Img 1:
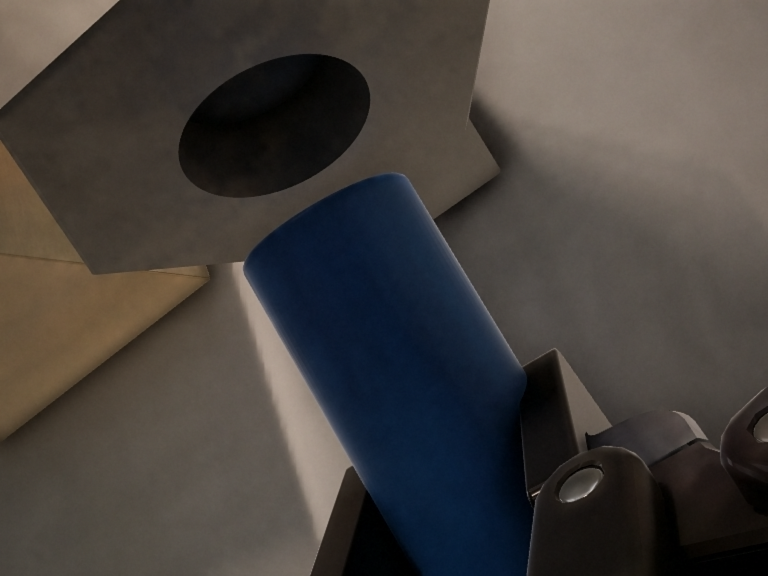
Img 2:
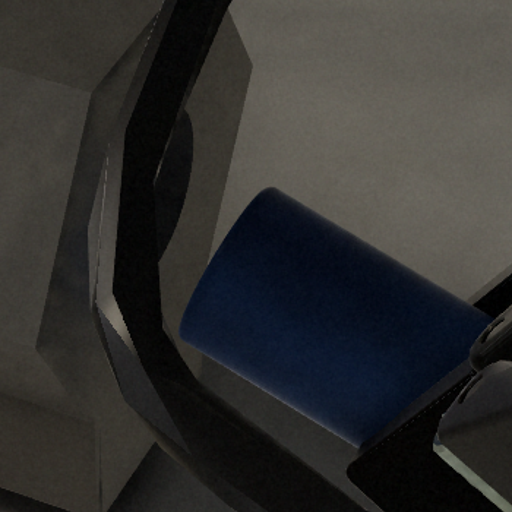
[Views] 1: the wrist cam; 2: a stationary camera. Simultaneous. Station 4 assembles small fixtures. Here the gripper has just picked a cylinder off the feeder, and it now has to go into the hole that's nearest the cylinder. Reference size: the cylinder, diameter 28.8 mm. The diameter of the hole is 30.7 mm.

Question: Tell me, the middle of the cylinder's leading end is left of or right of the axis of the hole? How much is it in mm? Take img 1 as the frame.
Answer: Right, 0.1 mm
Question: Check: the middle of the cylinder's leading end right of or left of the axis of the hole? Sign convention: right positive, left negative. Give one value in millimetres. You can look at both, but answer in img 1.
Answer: 0.1
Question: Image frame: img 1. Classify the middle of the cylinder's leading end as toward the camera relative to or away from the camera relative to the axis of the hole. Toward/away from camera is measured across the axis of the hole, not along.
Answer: Away
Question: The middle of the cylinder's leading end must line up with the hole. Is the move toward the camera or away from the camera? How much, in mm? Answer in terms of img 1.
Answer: Toward, 6.9 mm
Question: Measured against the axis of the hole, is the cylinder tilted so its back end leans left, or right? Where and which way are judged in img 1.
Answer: Right
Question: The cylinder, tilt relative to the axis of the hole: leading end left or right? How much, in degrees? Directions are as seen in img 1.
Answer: Left, 4°
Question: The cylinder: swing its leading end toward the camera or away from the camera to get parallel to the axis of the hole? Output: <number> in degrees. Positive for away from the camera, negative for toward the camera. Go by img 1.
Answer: 17
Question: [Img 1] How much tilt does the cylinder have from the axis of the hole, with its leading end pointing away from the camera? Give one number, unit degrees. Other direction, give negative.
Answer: -17
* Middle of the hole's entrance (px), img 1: (278, 132)
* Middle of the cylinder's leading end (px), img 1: (323, 221)
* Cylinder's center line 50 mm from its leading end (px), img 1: (493, 511)
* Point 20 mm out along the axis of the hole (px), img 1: (330, 236)
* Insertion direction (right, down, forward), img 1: [-0.42, -0.82, 0.39]
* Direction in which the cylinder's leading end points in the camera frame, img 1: [-0.51, -0.86, 0.10]
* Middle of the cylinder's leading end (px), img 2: (222, 260)
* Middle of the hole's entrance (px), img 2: (153, 197)
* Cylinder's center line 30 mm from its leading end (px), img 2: (382, 357)
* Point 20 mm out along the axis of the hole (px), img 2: (266, 232)
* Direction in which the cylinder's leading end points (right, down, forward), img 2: [-0.85, -0.51, 0.16]
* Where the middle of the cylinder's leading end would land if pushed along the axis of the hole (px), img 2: (147, 236)
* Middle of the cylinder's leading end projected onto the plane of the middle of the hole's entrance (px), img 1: (290, 155)
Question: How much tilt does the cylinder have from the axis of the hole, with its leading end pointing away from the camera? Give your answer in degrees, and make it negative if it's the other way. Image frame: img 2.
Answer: -11
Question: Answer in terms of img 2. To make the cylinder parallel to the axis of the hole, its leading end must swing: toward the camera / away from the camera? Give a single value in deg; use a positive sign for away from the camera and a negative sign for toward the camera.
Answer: 11
